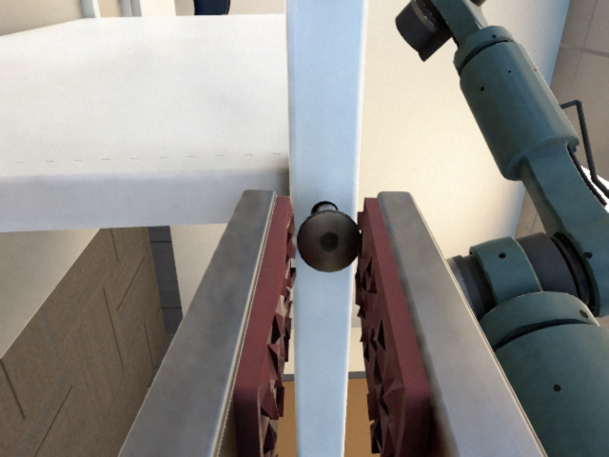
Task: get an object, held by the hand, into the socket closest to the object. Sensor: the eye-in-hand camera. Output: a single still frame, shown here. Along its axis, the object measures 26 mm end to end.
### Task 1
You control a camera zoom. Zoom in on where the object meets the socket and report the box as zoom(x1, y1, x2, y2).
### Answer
zoom(250, 140, 440, 330)
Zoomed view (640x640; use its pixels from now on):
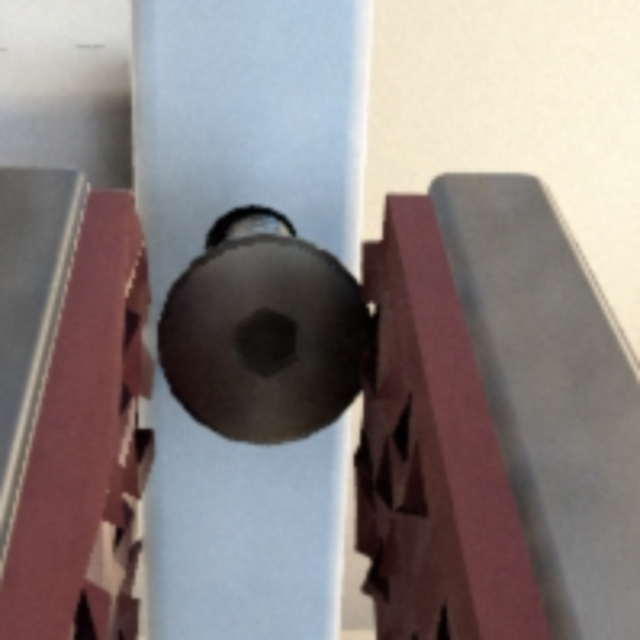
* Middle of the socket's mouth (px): [251, 247]
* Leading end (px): [257, 250]
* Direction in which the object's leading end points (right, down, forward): [0.03, -0.20, 0.98]
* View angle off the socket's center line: 28°
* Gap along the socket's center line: 5 mm
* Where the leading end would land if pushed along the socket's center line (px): [249, 213]

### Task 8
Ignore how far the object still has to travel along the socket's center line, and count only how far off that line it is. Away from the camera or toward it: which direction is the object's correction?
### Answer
Away from the camera.

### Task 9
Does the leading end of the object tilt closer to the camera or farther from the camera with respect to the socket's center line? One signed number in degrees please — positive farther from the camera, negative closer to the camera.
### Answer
18

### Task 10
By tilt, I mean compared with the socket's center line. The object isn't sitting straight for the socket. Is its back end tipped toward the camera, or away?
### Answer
Toward

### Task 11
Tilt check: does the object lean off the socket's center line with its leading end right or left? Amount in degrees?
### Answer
1° right
